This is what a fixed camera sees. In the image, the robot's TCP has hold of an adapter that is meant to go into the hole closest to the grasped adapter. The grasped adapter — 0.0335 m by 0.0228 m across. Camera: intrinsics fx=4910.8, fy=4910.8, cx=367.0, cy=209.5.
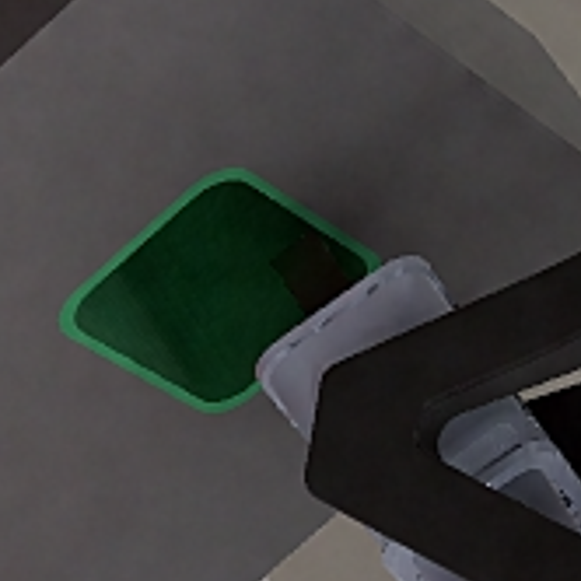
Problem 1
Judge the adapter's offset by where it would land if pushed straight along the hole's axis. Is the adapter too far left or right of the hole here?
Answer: right

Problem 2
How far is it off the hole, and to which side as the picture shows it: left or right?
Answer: 9.8 mm to the right

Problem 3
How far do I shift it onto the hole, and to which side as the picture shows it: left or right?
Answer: 9.8 mm to the left

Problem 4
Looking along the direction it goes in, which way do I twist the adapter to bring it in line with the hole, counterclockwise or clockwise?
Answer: Twist it 11° counterclockwise.

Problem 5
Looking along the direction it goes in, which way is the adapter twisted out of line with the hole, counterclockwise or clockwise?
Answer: It's twisted 11° clockwise out of line.

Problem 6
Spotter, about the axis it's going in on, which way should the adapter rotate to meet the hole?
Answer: Counterclockwise
